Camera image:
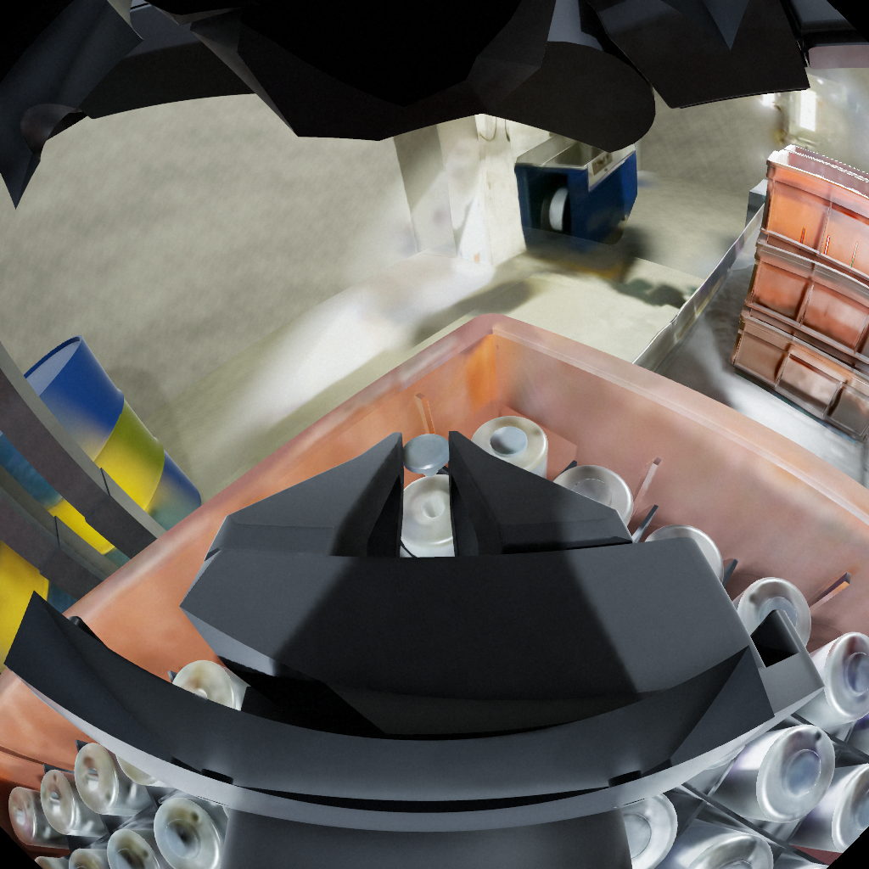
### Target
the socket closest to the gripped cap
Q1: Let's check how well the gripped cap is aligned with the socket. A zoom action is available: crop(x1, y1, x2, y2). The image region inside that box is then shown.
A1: crop(400, 430, 530, 560)
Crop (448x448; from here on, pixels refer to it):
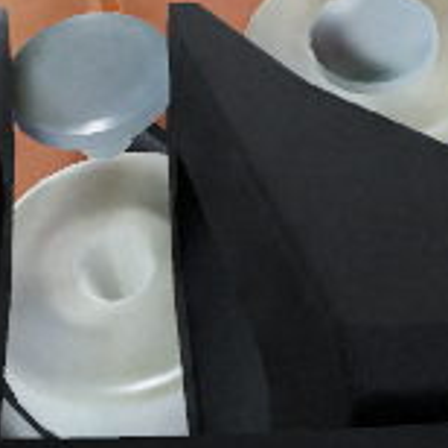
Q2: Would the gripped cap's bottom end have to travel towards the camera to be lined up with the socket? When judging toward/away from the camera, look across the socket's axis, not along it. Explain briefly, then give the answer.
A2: Bottom at (105, 139), socket at (114, 266)
Gap along the axis ≈ 25.6 mm
Pushed straight in, it lands at (149, 284)
Its miss has a component of 27.6 px towards the camera
Scale that way ≈ 7.46 px/mm
Offset = 27.6 / 7.46 = 3.7 mm
Answer: no
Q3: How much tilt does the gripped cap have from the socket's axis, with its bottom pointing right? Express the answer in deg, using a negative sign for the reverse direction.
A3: -2
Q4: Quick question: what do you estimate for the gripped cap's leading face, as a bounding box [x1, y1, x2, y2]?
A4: [78, 119, 133, 160]
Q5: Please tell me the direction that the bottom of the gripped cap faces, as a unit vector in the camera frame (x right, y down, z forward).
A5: [0.17, 0.74, 0.65]
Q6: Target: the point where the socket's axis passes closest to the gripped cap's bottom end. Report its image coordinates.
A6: (66, 121)
